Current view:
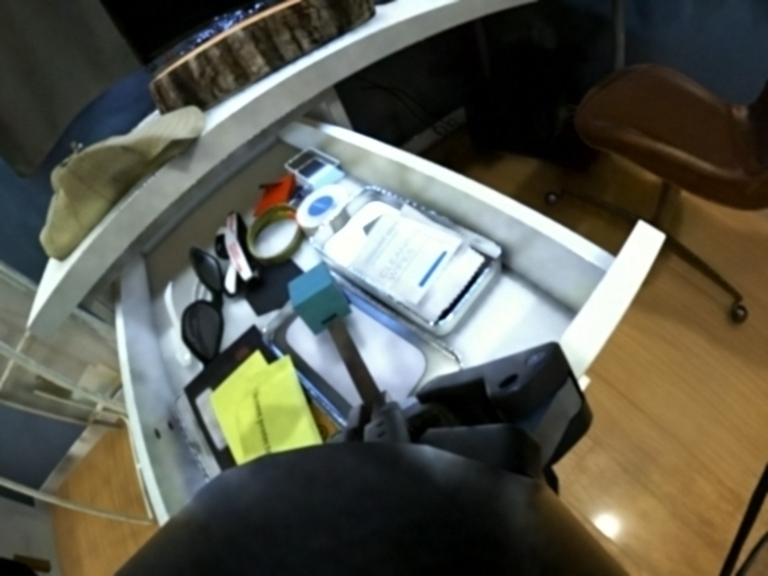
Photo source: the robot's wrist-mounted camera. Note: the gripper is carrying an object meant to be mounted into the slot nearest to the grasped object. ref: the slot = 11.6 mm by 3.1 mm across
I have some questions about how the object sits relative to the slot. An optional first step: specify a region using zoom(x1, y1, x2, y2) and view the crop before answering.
zoom(270, 270, 370, 370)
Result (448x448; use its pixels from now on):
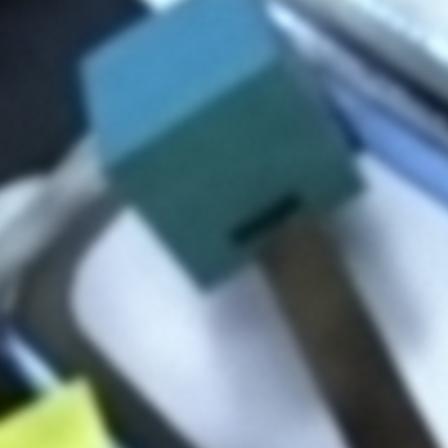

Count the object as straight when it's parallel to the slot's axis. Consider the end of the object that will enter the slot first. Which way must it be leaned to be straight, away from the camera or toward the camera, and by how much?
Away from the camera, 24°

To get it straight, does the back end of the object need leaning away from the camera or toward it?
Toward the camera

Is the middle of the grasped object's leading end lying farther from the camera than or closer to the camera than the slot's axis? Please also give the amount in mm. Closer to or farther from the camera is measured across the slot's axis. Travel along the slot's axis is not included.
Closer, 3.2 mm

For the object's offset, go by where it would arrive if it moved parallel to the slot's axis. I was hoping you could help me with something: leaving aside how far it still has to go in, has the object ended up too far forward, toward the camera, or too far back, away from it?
forward

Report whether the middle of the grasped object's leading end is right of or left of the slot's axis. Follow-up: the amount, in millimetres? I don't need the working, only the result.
Right, 2.2 mm

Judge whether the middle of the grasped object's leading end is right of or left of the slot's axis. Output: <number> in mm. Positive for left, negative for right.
-2.2

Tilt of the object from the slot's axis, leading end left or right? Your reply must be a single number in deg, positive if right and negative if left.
-5

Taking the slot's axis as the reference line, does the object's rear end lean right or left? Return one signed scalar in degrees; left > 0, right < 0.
-5
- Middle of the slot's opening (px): (265, 220)
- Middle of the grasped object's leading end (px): (285, 229)
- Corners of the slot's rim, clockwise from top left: (226, 234), (293, 191), (304, 206), (237, 249)
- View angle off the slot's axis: 32°
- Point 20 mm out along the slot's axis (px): (293, 294)
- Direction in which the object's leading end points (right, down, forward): [-0.45, -0.69, 0.57]
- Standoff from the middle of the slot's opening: 9.4 mm
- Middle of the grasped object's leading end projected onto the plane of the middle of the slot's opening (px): (272, 197)
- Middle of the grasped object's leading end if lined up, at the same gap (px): (277, 253)
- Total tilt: 24°
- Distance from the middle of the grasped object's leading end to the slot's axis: 3.8 mm
